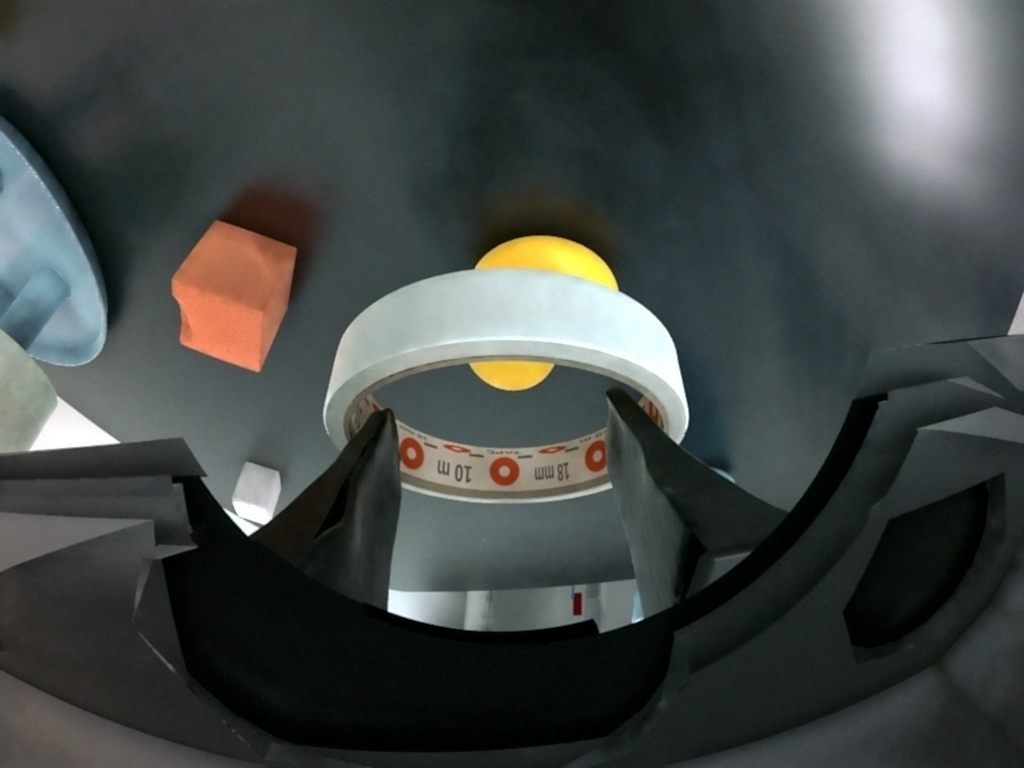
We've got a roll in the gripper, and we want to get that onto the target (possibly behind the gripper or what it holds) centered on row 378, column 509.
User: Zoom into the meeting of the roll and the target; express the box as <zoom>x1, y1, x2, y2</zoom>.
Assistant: <zoom>230, 120, 810, 700</zoom>
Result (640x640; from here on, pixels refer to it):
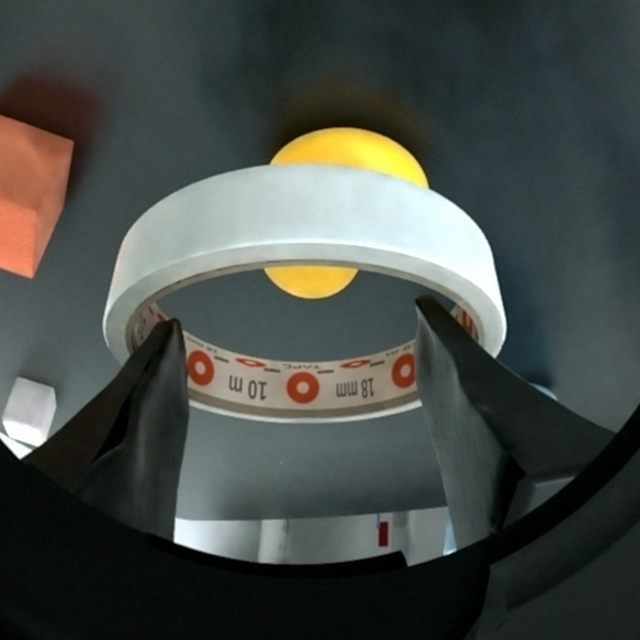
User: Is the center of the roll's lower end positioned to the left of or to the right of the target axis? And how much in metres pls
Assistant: Left, 0.0005 m
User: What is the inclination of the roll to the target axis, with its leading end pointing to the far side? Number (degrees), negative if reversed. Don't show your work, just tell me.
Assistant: -5
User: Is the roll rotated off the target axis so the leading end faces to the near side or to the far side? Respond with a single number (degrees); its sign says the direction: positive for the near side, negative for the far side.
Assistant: 5
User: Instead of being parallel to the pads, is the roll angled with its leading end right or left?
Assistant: Right
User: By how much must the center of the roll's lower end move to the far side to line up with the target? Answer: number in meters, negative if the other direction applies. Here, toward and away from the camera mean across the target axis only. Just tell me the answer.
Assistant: 0.0062
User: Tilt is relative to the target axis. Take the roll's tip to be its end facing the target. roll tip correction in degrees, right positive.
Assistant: 4
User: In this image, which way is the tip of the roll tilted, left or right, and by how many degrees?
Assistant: Left, 4 degrees
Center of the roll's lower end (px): (305, 294)
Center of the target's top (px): (308, 285)
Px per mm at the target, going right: 3.9
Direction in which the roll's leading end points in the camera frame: [0.00, -0.85, 0.53]
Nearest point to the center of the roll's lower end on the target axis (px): (306, 309)
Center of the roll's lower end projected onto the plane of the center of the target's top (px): (307, 270)
